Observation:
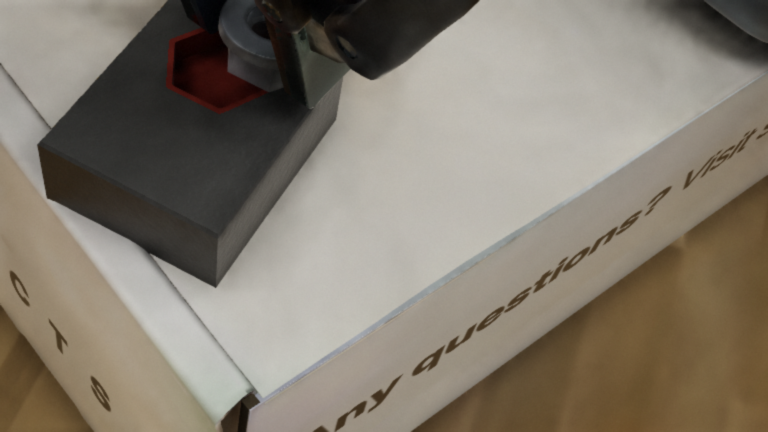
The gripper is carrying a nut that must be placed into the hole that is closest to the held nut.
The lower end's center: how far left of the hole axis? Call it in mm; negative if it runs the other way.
-11

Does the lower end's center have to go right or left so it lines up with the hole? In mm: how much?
left, 11 mm
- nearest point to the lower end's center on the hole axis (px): [222, 53]
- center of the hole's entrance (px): [221, 65]

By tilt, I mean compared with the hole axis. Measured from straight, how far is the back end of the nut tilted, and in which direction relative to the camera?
6°, away from the camera

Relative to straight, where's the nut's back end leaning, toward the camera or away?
It's leaning away from the camera.
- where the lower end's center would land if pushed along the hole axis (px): [267, 71]
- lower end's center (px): [268, 60]
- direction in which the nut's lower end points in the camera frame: [-0.18, 0.63, 0.76]

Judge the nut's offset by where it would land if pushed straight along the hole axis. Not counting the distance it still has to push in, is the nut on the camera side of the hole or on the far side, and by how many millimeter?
On the camera side, 1 mm.
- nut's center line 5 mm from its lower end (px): [270, 44]
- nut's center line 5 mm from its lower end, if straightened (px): [269, 45]
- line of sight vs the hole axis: 40°
